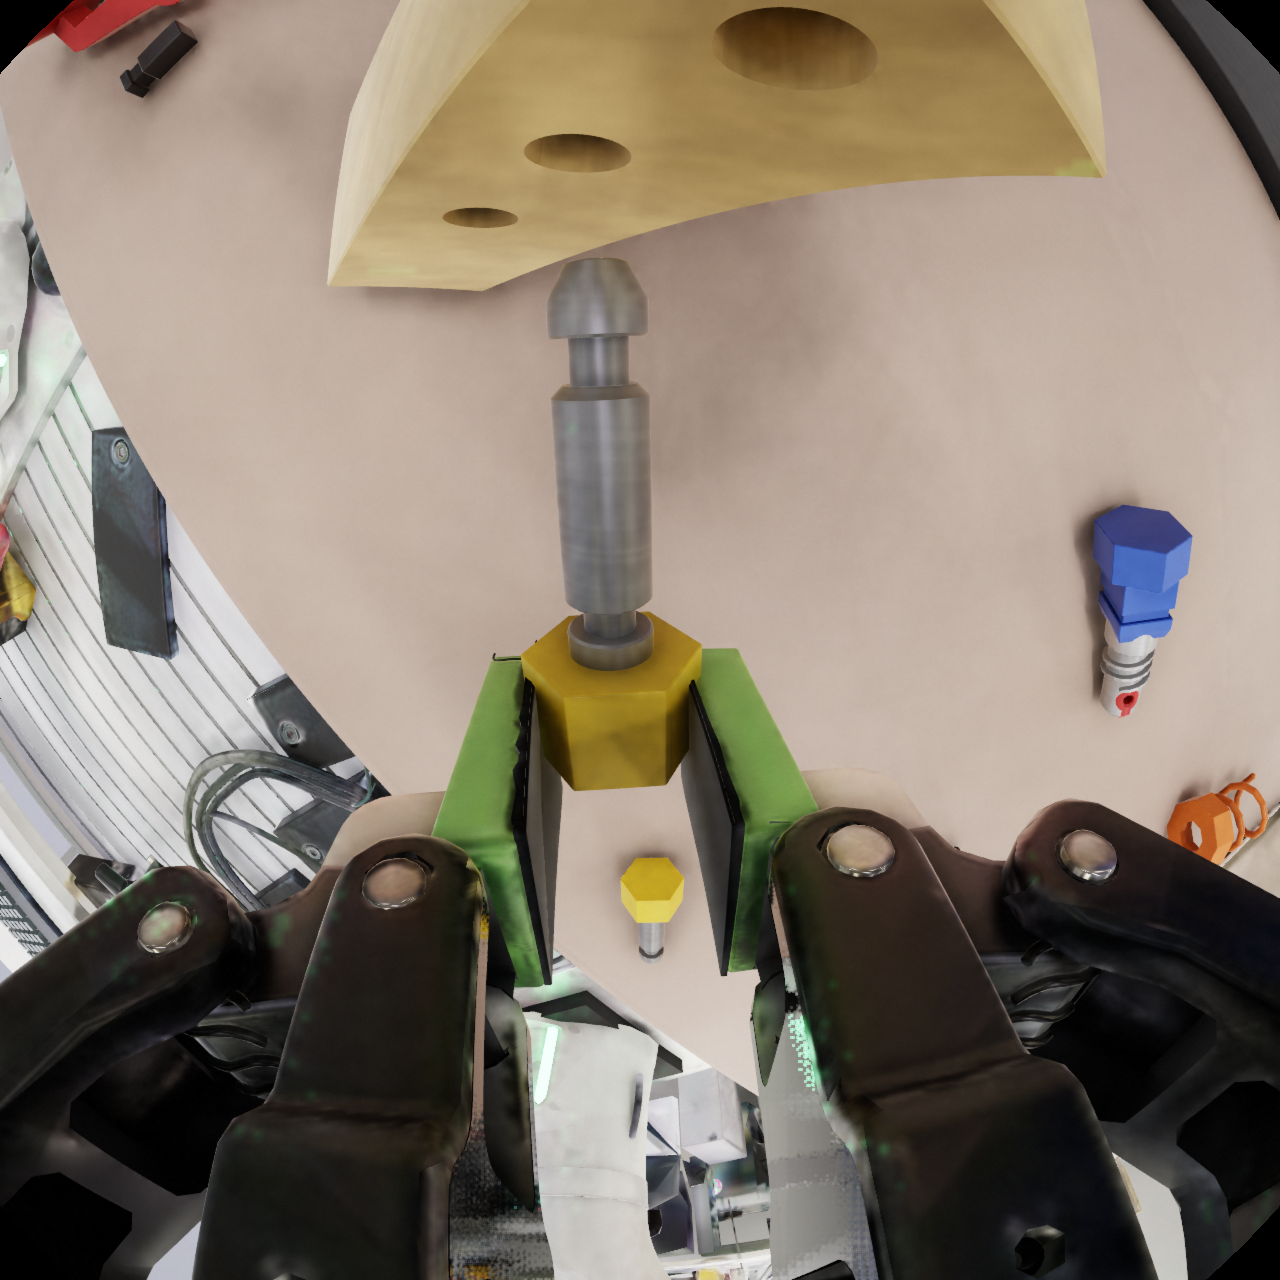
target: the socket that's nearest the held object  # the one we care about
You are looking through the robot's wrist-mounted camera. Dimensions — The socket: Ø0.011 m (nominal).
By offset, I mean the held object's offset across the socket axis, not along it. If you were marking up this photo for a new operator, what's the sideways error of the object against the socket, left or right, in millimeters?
Right, 2.9 mm
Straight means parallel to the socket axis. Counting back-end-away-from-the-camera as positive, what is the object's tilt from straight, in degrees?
5 degrees
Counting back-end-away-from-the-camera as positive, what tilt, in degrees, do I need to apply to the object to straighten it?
-5 degrees
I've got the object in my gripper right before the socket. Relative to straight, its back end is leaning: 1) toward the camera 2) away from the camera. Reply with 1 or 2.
2
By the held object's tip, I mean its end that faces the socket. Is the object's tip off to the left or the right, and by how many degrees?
The left, 7°
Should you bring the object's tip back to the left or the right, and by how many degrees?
The right, 7°
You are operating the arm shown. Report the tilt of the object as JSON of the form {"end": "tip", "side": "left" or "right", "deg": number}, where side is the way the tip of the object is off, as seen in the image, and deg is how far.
{"end": "tip", "side": "left", "deg": 7}
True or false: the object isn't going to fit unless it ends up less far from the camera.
False
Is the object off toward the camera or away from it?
toward
